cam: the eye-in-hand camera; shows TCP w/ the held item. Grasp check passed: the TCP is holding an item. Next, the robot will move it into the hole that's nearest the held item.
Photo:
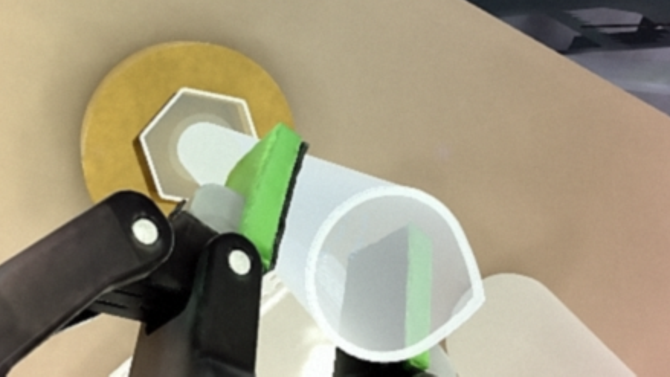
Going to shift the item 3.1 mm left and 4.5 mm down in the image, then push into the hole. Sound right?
Not yet. Swing the item's tail end 5° right and 6° down in the image, pivoting on its leading end. Then make that move, and guide it straight in.
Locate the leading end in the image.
(202, 147)
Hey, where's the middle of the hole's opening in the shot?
(194, 152)
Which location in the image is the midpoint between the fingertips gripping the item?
(328, 199)
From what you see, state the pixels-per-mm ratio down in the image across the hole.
1.6
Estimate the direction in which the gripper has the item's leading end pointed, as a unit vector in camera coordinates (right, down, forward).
[-0.17, -0.02, 0.99]
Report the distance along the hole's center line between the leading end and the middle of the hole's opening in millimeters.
Unclear at this size: about 0 to 33 mm. A closer look would settle it.
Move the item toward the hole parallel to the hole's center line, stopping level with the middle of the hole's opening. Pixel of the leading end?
(199, 145)
